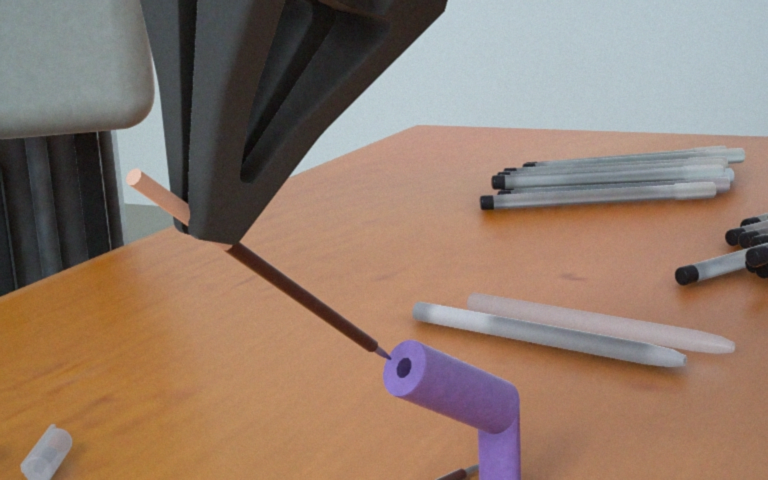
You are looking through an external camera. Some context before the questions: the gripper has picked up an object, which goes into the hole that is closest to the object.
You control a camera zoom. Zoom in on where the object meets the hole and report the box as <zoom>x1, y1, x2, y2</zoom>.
<zoom>310, 280, 450, 420</zoom>
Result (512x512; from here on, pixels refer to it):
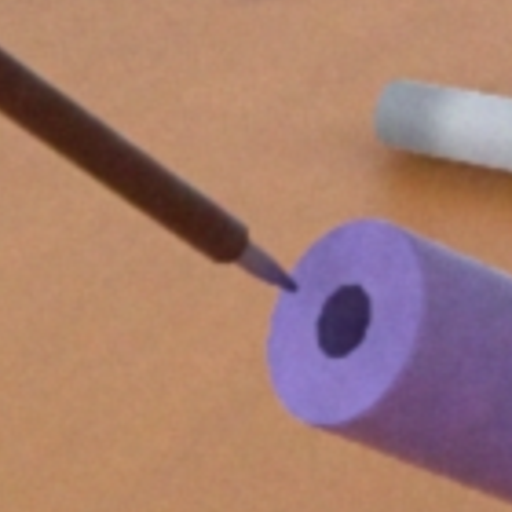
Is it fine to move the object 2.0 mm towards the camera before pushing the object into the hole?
Not yet. Tilt the object's rear end 7 degrees down in the image and 16 degrees away from the camera, pivoting on its leading end. Then make that move, and slide it straight in.
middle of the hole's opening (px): [343, 321]
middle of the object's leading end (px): [297, 290]
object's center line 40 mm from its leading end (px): [45, 112]
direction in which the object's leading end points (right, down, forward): [0.45, 0.40, 0.80]
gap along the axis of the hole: 4.0 mm
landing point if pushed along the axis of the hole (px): [332, 305]
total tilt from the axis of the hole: 18 degrees
